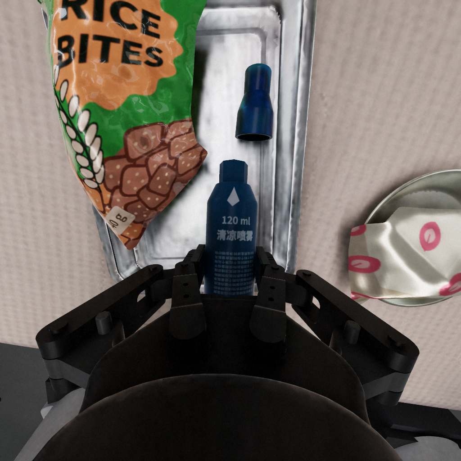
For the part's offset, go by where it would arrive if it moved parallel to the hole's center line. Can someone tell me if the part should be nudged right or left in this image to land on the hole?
It should be nudged right.

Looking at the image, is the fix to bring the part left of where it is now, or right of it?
The fix is to bring it right.

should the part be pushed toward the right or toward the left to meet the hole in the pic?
toward the right

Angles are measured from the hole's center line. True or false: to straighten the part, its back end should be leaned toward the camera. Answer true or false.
false

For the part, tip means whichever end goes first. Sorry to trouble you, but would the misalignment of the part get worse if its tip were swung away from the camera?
Yes

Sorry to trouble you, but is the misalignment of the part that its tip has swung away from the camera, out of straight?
Yes
